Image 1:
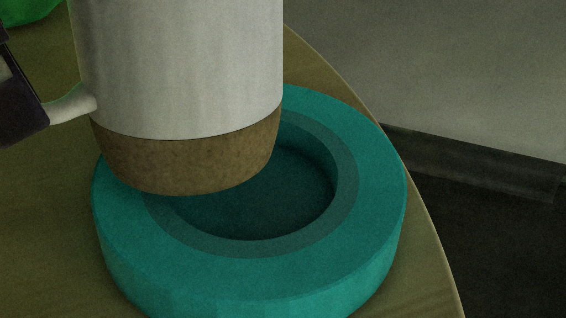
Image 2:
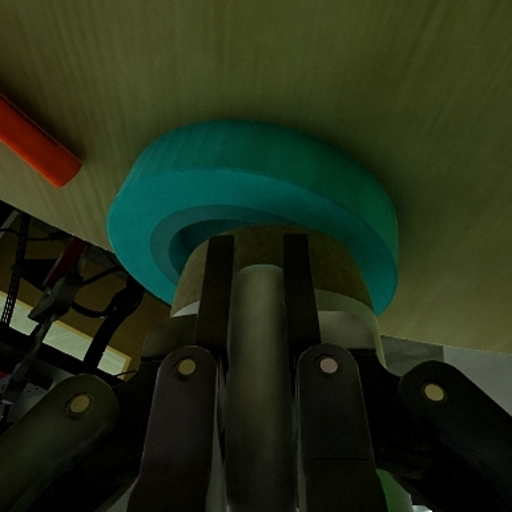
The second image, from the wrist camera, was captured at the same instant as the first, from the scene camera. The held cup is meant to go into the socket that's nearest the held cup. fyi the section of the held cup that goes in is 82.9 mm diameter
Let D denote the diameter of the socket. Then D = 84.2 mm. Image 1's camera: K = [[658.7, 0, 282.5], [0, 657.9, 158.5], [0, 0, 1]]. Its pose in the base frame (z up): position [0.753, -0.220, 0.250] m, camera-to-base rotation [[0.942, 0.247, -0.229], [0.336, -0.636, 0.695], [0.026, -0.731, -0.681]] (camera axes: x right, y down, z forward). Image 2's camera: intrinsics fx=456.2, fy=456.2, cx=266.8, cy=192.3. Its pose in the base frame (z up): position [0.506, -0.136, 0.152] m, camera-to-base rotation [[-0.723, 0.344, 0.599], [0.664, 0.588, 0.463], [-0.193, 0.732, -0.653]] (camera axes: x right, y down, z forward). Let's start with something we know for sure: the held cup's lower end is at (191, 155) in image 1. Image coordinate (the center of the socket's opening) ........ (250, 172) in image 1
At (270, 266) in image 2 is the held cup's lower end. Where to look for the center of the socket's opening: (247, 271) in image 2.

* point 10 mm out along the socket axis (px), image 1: (250, 157)
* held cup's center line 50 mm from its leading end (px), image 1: (182, 54)
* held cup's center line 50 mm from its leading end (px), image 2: (274, 380)
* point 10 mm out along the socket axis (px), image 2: (242, 288)
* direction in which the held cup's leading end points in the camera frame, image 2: [-0.03, -0.80, 0.60]
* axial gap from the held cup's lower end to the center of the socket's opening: 10 mm
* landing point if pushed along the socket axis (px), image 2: (274, 248)
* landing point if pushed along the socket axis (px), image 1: (192, 170)
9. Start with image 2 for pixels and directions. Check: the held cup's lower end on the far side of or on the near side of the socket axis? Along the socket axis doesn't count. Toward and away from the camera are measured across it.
near side
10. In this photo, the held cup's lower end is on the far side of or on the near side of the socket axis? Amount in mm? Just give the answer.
near side, 26 mm
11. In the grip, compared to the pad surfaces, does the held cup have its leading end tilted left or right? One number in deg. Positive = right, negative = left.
0
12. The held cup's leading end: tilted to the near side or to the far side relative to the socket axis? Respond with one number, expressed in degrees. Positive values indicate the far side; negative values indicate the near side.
-3
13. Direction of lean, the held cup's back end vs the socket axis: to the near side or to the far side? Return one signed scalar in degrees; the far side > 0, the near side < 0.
3
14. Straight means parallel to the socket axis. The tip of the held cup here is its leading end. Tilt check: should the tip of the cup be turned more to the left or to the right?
right
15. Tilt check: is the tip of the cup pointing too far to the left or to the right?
left
